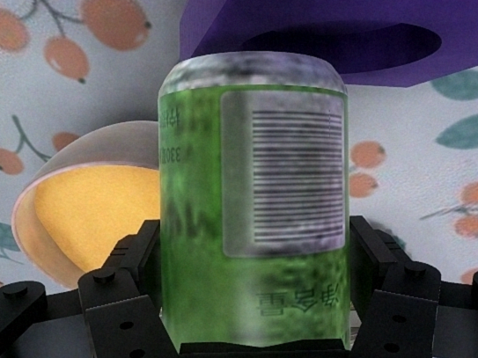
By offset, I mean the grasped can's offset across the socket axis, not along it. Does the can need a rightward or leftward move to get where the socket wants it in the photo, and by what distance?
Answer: Rightward, 25 mm
